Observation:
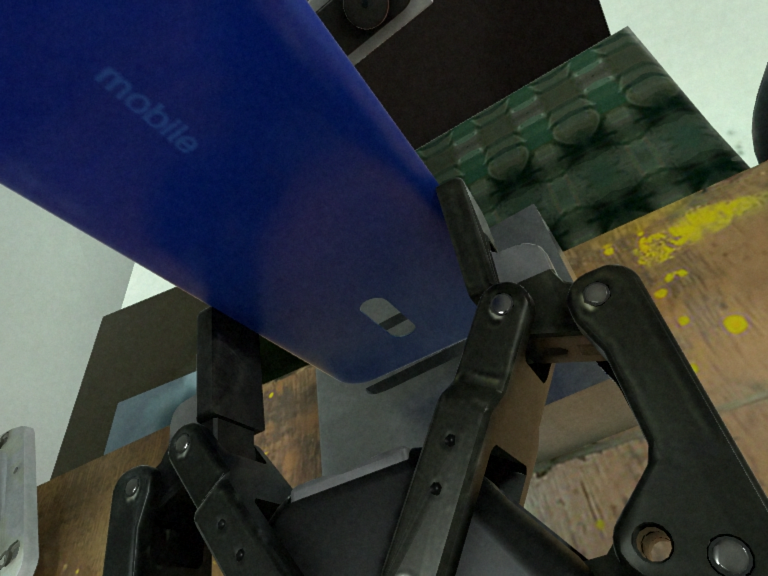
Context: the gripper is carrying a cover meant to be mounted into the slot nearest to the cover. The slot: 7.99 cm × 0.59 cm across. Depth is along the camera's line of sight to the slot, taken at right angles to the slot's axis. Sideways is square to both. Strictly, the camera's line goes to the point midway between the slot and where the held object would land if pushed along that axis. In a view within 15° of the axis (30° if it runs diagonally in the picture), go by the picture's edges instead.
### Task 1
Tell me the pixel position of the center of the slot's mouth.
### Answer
(445, 356)

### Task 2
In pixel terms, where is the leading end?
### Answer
(432, 350)

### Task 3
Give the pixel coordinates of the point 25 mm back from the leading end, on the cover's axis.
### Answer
(402, 324)

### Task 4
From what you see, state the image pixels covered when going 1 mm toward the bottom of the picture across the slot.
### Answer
2.4

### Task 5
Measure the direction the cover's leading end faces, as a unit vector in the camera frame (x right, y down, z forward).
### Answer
[0.50, 0.45, 0.74]

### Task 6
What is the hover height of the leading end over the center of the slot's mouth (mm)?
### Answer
13.1 mm

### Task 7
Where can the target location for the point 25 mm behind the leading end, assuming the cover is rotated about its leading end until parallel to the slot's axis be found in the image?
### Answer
(398, 320)

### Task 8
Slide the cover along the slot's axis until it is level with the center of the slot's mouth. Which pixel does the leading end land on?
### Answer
(448, 364)

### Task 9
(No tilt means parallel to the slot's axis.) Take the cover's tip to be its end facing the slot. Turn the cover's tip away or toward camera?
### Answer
toward

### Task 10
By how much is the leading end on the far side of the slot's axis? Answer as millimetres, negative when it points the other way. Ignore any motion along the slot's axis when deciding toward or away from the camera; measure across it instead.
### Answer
-4.1

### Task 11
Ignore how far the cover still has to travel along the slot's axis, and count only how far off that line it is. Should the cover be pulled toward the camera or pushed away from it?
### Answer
pushed

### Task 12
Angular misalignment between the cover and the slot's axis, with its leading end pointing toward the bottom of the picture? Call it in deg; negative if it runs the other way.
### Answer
-1

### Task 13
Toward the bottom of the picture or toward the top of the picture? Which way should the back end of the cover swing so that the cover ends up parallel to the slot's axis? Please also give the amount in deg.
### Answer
up, 1°

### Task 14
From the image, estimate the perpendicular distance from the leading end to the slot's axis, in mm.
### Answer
4.5 mm
